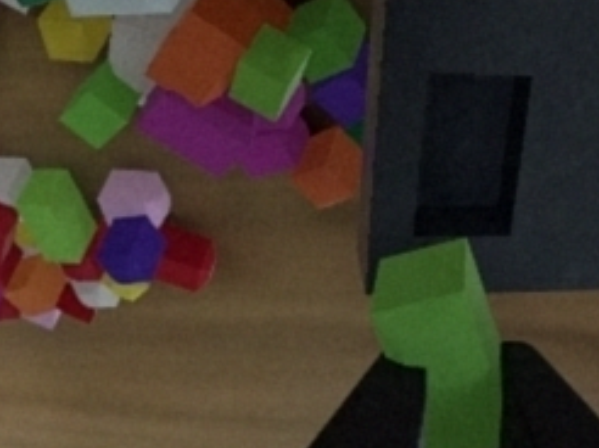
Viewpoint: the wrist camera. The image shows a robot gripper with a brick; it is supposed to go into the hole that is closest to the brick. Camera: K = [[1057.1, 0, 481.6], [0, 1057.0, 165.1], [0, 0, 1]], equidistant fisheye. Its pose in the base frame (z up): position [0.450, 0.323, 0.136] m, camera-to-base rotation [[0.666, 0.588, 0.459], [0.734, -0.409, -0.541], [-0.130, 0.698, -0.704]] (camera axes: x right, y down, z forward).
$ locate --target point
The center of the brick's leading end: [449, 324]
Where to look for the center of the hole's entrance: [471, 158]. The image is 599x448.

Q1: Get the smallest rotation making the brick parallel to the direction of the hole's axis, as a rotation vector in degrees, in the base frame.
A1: [-5, 11, -5]
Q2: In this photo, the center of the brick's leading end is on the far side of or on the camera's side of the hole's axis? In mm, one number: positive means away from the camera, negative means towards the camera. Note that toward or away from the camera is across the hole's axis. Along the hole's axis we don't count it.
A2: 4.5
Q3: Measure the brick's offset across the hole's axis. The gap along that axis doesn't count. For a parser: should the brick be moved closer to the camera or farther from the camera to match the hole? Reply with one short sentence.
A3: It should be moved closer to the camera.
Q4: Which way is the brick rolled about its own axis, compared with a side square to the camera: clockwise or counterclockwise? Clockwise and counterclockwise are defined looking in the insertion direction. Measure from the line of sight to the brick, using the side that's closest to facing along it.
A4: Counterclockwise
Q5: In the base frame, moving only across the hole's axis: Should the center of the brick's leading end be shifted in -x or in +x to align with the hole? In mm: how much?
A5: 0.7 mm -x
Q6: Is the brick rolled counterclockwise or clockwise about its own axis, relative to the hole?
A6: Counterclockwise
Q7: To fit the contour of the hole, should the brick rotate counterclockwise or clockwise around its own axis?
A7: Clockwise
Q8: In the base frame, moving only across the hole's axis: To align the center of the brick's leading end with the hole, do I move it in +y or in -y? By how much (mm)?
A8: 7.8 mm +y
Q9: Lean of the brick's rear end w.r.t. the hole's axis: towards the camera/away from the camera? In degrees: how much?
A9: 9° towards
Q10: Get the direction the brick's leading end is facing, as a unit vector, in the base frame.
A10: [0.21, -0.34, -0.92]
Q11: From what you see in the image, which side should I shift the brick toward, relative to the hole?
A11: The right
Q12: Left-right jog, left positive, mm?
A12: -7.4 mm
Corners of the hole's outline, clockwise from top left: [427, 73], [532, 75], [510, 236], [412, 237]
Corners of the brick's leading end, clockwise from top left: [380, 259], [466, 237], [515, 384], [434, 403]
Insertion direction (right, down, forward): [-0.20, -0.45, 0.87]
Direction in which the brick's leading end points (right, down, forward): [0.01, -0.38, 0.93]
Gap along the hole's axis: 19.9 mm
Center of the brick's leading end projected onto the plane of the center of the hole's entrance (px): [417, 216]
